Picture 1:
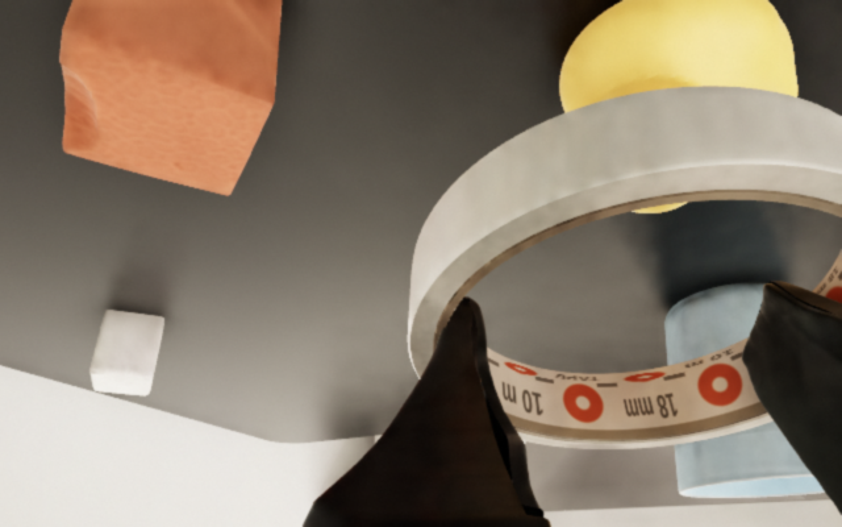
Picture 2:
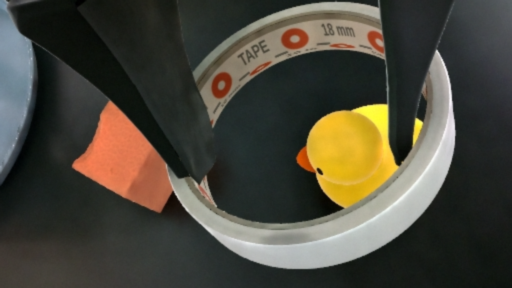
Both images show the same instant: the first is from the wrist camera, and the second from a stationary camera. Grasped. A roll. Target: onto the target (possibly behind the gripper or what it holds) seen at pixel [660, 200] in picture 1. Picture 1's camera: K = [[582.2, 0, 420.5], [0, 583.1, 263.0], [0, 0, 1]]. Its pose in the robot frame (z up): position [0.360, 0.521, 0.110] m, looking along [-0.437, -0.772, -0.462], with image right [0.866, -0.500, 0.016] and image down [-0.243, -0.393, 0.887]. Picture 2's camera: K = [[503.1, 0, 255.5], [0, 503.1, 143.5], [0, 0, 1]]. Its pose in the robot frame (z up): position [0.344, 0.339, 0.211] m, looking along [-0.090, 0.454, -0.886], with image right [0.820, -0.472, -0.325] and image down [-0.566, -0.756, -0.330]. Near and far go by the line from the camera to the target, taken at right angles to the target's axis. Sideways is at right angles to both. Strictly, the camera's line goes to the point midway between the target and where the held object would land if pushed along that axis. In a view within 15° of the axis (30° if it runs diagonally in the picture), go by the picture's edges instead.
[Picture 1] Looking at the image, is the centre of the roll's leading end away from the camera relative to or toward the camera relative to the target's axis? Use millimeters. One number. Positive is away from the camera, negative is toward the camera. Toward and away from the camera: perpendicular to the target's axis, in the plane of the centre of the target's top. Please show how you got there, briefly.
Picture 1: leading end at [630, 276], target at [660, 200]
Picture 2: leading end at [309, 138], target at [338, 135]
Let g be the gap along the axis, d the offset away from picture 1's camera, and s the offset to the right in picture 1
s ≈ -8.9 mm
In picture 1 it looks 13.4 mm out along the axis: 0.86 g + 0.51 d + 0.02 s = 13.4
In picture 2 it looks 3.5 mm out along the axis: 0.39 g - 0.92 d + 0.04 s = 3.5
Solving: g = 14.6 mm, d = 2.0 mm
Final answer: 2.0

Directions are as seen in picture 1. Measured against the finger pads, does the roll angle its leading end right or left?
Right

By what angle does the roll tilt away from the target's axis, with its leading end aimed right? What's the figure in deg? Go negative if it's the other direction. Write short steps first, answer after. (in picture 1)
Leading end at [630, 276]
10 mm back along its center line: [640, 316]
If it were straight, that would be at [639, 322]
The difference has a component of 2.9 px right
At about 5.47 px/mm, that's 2.9 / 5.47 = 0.5 mm
Its tail end leans asin(0.5 / 10) = 3° that way, so its leading end points left
Final answer: -3

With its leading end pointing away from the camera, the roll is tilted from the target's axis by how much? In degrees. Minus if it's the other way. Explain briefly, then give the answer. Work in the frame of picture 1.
If it were straight, the roll would be seen about 66° from end-on
It's seen about 53° from end-on
Its tail end leans 66 - 53 = 13° toward the camera, so its leading end points away from the camera
Final answer: 13

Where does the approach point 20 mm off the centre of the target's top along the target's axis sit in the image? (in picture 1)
[682, 288]

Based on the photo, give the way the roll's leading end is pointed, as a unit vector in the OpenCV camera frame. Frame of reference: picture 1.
[0.03, -0.76, 0.65]

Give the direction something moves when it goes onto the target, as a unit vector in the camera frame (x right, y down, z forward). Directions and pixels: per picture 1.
[-0.02, -0.89, 0.46]

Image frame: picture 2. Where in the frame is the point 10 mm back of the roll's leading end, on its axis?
[301, 121]

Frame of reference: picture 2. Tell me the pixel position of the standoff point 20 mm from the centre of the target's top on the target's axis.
[327, 114]

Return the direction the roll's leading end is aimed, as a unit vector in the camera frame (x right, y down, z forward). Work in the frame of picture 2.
[0.36, 0.53, 0.77]

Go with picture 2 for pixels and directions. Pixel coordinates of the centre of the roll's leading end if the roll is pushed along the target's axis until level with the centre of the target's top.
[319, 152]

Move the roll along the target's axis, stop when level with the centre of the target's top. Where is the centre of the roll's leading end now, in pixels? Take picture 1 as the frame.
[617, 215]
